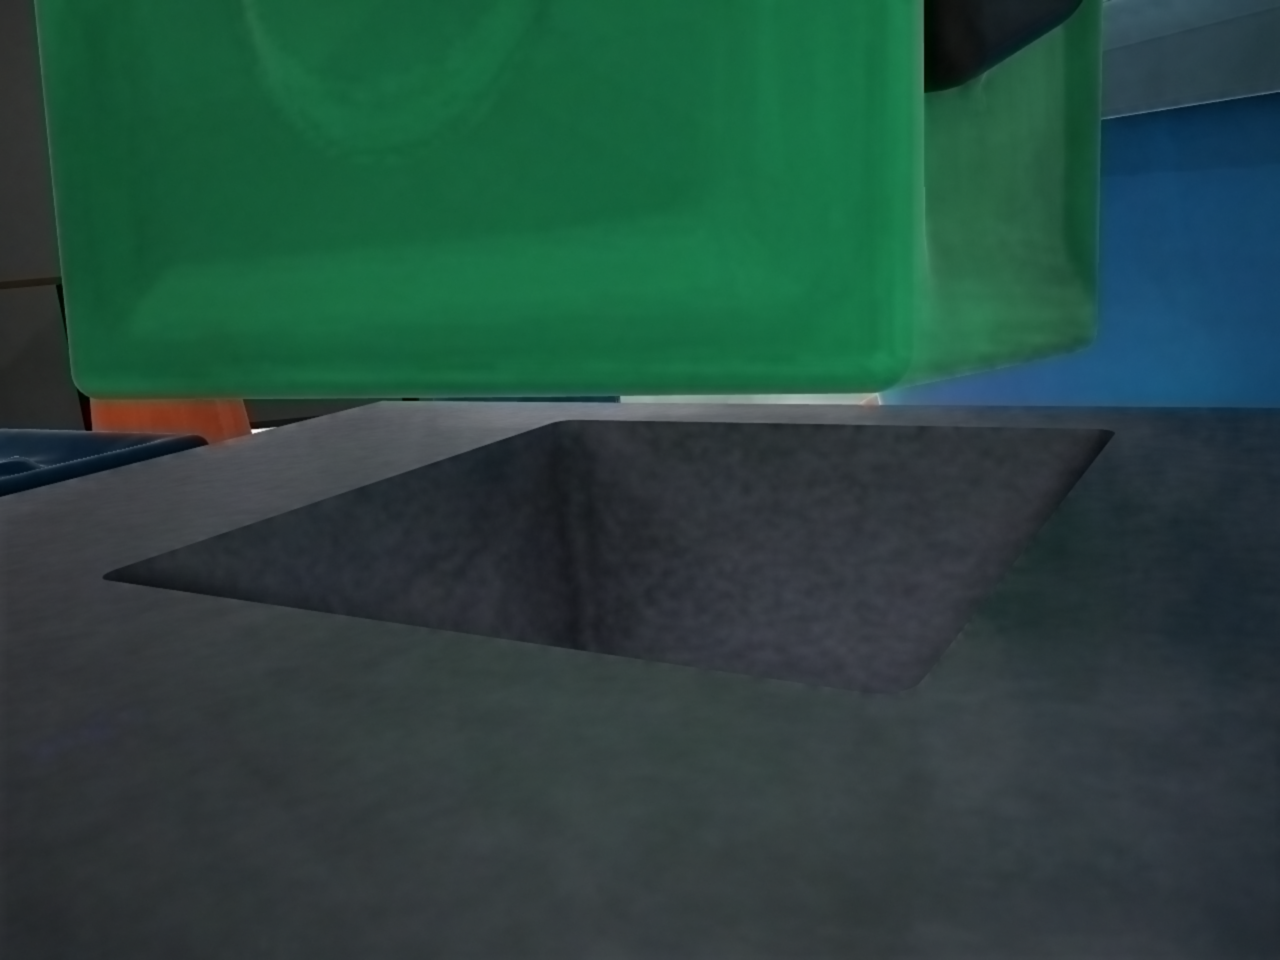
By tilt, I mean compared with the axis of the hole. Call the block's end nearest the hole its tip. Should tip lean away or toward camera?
away

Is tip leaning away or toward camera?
toward

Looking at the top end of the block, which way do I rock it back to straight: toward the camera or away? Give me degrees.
Toward the camera, 6°

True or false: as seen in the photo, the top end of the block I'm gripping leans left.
False

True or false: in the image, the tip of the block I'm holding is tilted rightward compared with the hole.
False

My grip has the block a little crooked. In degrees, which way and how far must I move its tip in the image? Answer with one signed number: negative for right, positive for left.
-3°
